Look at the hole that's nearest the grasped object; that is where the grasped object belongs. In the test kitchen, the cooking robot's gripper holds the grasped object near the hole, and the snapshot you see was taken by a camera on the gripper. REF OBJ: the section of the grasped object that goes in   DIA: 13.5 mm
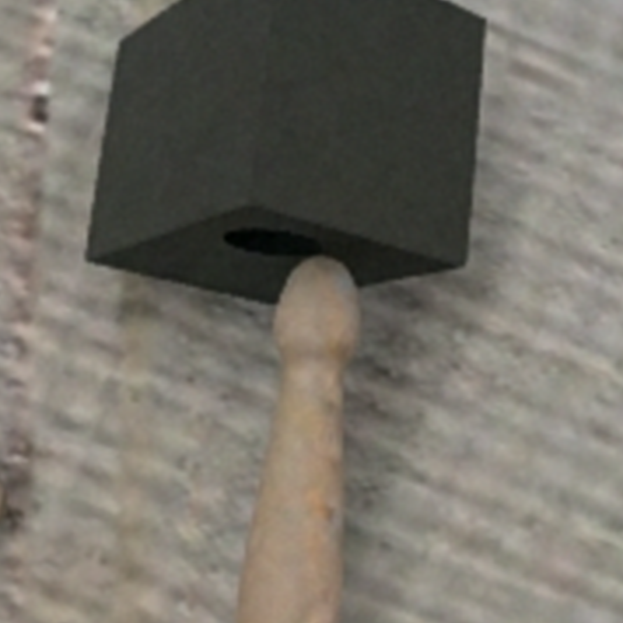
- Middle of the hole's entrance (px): [273, 243]
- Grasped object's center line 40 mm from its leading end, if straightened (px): [295, 510]
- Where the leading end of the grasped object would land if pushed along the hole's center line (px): [324, 252]
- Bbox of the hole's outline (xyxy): [222, 228, 324, 256]
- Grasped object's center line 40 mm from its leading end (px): [299, 508]
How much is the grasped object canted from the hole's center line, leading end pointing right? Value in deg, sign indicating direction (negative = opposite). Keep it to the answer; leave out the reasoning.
-1
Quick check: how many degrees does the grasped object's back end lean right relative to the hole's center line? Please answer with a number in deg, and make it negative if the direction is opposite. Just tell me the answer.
1
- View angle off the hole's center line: 76 deg
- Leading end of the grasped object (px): [324, 259]
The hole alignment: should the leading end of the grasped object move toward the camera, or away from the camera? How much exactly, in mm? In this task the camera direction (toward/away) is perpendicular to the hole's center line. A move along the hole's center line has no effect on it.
Can't tell exactly from this view: somewhere between 7.0 mm toward and 3.0 mm away. I'd look again from closer, or from another side.
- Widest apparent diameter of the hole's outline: 102 px
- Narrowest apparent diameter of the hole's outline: 25 px
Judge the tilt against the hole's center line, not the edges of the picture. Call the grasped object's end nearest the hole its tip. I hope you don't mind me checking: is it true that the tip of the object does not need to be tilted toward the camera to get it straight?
No
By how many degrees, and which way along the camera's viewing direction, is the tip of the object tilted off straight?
7° away from the camera
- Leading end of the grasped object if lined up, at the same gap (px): [272, 250]
